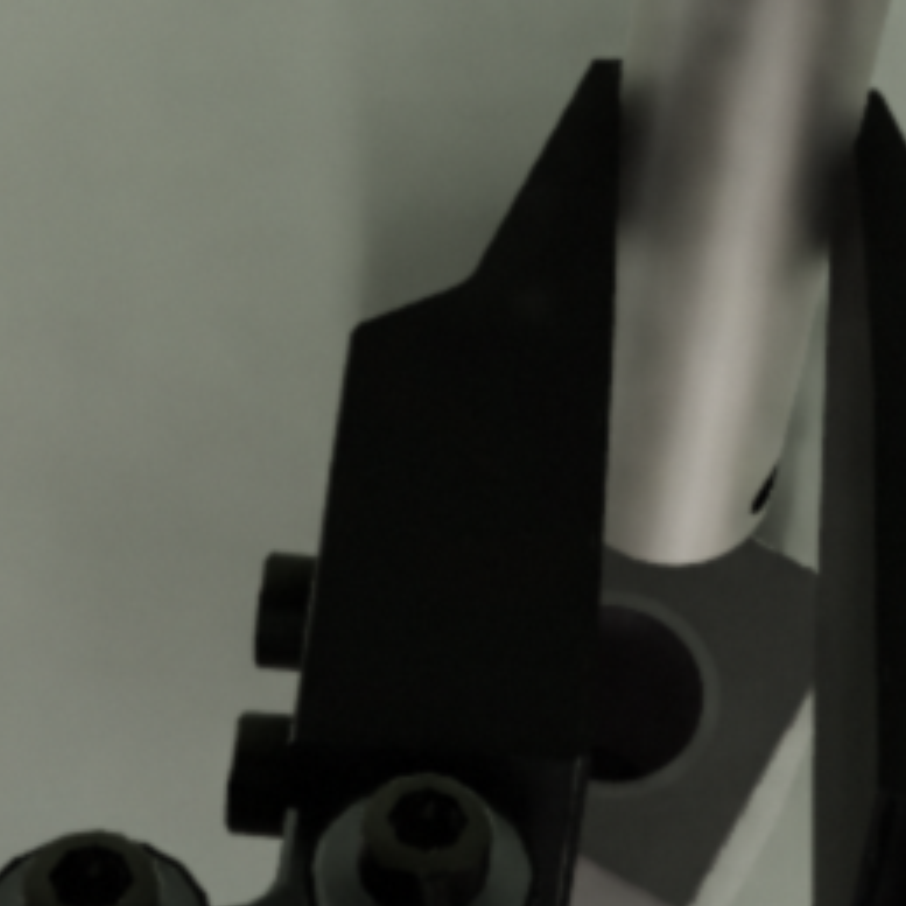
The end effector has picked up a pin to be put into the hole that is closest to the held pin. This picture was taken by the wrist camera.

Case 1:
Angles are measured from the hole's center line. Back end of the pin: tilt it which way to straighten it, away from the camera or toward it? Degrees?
Toward the camera, 6°
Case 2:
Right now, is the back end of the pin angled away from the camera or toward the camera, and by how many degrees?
Away from the camera, 6 degrees
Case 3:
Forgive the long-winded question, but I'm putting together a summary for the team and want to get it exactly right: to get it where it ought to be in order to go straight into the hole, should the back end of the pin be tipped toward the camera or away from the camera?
Toward
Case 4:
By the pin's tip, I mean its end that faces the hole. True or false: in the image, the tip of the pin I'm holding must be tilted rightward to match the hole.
False
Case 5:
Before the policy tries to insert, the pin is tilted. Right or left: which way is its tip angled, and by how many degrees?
Right, 2 degrees
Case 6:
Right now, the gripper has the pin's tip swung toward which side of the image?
Right
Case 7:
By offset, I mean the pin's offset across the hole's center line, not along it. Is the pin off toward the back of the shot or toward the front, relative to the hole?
Toward the back
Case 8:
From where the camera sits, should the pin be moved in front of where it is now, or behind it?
in front
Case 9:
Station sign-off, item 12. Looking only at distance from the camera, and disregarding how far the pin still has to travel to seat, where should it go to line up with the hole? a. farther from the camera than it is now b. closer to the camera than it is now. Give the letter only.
b
